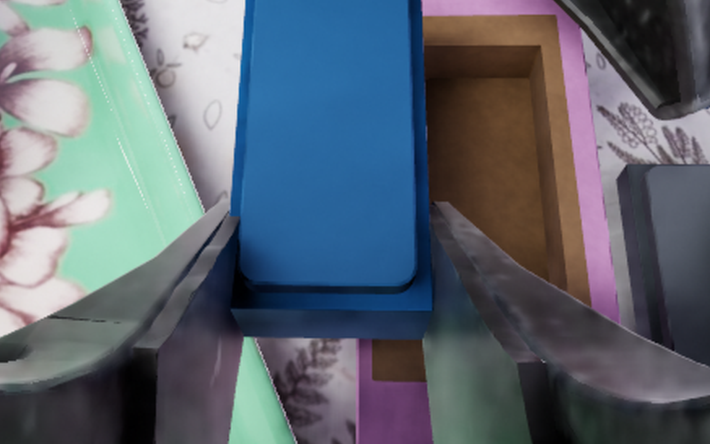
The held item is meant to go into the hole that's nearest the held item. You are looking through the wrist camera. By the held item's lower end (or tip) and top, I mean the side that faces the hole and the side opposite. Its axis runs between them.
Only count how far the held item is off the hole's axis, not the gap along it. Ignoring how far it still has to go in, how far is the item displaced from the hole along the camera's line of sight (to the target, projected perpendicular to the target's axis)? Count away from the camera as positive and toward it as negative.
-8.5 mm
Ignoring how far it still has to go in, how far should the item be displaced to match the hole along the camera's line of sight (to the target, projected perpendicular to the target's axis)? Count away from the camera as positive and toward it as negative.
+8.5 mm
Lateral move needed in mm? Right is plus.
27.4 mm
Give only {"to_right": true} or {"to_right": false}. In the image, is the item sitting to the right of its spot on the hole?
{"to_right": false}
